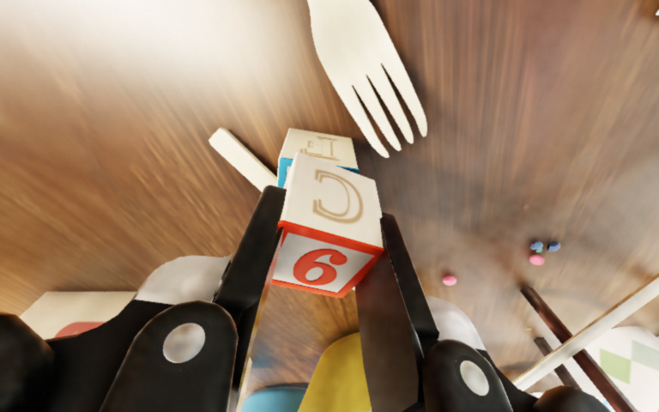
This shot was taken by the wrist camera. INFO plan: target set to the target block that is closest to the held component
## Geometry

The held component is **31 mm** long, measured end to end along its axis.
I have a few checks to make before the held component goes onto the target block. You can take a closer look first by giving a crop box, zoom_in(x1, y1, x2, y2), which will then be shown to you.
zoom_in(260, 110, 440, 290)
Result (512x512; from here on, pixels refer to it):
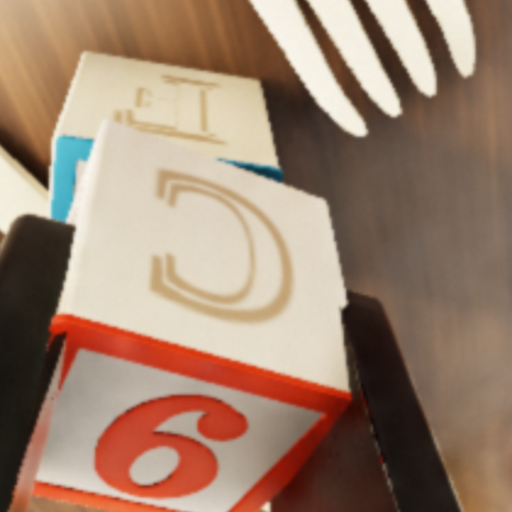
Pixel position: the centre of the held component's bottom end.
(175, 245)
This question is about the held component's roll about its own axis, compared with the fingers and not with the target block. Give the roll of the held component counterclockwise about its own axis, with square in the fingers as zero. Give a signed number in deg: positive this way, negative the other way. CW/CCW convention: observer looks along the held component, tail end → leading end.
-6
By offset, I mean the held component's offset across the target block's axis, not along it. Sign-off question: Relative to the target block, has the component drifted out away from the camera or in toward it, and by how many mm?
In toward the camera, 2.1 mm
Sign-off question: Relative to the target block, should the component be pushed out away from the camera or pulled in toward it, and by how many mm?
Out away from the camera, 2.1 mm
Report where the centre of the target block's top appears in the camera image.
(154, 246)
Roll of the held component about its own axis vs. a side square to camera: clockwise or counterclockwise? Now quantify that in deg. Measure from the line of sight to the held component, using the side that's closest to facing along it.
clockwise, 17°
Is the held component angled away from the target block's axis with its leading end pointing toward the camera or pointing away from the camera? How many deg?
toward, 7°
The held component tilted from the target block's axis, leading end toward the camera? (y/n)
yes
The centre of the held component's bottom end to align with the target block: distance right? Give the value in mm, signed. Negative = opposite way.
-2.9
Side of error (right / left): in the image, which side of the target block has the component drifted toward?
Right
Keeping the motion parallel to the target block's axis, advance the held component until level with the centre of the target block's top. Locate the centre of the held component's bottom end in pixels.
(176, 235)
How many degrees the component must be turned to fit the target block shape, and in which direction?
13° counterclockwise
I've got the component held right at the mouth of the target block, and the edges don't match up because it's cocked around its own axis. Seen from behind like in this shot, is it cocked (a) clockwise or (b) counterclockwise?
a
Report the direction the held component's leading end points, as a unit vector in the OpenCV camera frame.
[0.04, -0.69, 0.73]
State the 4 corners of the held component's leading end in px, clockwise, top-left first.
(104, 113), (329, 198), (228, 342), (43, 285)
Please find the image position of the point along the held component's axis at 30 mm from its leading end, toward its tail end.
(156, 445)
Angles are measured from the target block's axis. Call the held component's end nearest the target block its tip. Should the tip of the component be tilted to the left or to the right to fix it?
The tip should be tilted to the left.
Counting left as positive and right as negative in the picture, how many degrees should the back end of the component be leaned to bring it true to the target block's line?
-2°
